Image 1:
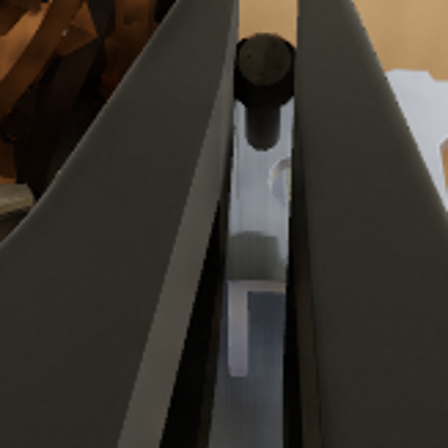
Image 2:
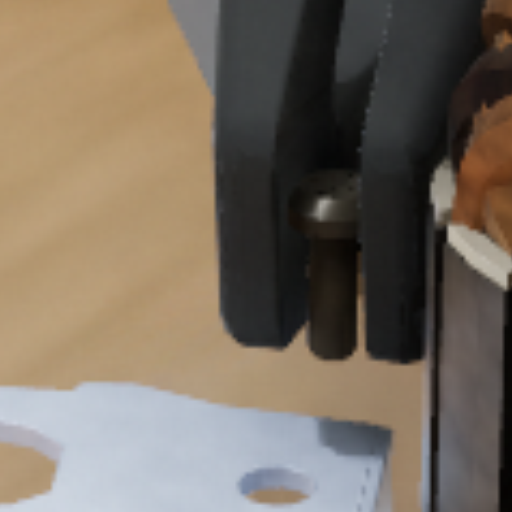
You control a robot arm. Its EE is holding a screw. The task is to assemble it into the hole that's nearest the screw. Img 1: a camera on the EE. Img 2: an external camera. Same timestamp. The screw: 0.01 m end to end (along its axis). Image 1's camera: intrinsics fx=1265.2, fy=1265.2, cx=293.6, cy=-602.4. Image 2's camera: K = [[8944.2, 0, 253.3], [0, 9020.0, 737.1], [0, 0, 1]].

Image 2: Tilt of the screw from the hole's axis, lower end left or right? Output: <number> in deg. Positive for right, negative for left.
0
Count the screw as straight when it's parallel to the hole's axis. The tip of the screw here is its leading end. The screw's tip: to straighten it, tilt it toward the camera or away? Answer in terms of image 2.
Away, by 5°.
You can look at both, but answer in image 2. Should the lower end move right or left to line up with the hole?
left
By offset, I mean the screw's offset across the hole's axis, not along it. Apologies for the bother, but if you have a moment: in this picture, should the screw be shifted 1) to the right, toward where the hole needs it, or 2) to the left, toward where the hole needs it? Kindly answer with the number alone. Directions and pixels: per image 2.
2
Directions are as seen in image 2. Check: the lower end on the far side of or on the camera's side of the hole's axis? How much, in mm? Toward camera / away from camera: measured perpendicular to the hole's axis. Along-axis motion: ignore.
1.1 mm to the far side
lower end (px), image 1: (262, 136)
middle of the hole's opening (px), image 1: (296, 181)
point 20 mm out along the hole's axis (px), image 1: (298, 8)
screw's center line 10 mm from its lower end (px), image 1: (264, 58)
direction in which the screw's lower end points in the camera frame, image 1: [-0.02, 0.87, 0.50]
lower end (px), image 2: (332, 353)
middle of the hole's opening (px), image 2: (277, 485)
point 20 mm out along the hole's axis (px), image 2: (282, 161)
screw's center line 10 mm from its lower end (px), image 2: (335, 183)
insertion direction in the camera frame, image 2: [-0.01, 0.85, 0.53]
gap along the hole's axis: 7.7 mm
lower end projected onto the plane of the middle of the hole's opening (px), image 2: (330, 476)
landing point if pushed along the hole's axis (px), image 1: (263, 200)
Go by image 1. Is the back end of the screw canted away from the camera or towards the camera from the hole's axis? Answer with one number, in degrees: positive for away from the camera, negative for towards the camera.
-5
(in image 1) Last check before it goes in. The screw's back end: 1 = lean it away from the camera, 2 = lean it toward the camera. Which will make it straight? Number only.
1
